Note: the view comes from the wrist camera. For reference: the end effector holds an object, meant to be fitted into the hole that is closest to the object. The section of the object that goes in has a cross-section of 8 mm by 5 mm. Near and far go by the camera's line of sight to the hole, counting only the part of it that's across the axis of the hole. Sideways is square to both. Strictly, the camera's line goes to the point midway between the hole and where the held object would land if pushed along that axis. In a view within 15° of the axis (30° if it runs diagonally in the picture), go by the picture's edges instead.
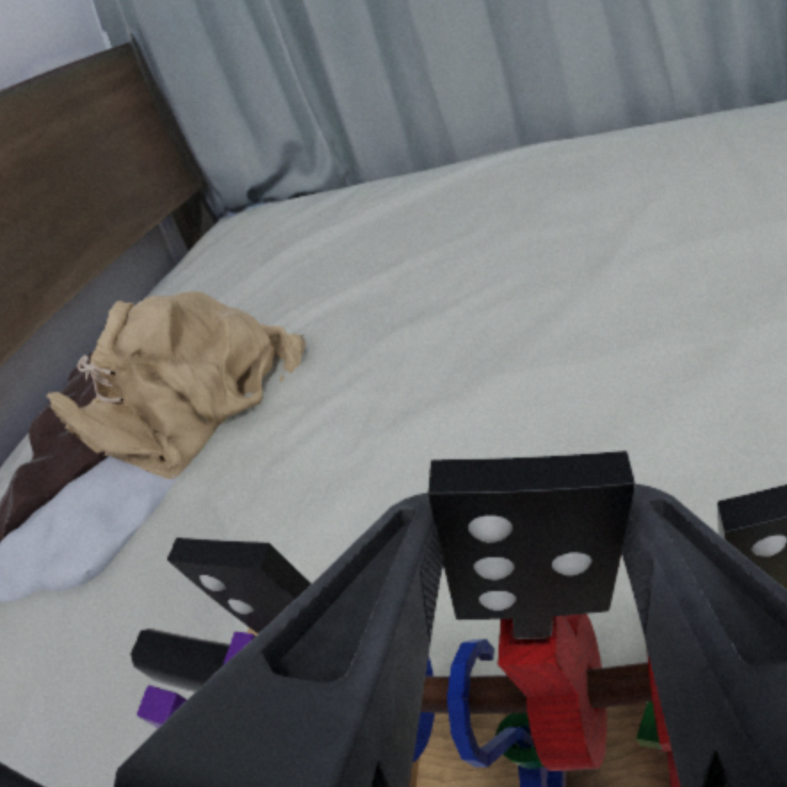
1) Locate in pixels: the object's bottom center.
(532, 633)
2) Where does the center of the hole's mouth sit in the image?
(527, 631)
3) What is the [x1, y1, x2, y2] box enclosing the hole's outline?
[506, 617, 547, 645]
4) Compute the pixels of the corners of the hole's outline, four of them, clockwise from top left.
(507, 620), (547, 617), (547, 642), (506, 645)
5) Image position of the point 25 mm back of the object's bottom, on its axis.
(531, 579)
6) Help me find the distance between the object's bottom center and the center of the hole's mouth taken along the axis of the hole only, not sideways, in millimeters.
12
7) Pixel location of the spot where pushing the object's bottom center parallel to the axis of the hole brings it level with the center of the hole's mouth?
(545, 651)
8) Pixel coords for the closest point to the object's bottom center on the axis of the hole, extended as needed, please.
(513, 611)
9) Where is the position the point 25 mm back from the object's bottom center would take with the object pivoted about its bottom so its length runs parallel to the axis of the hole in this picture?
(498, 580)
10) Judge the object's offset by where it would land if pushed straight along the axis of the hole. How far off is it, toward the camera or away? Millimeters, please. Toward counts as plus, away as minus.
+7 mm
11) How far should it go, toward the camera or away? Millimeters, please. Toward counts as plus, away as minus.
-7 mm
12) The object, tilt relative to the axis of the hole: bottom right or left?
left
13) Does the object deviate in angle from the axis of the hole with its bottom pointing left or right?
left
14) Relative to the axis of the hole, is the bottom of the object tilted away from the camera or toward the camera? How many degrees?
7.2° away
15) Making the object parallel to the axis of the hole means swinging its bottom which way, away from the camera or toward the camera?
toward
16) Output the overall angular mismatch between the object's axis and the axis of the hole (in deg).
14.3
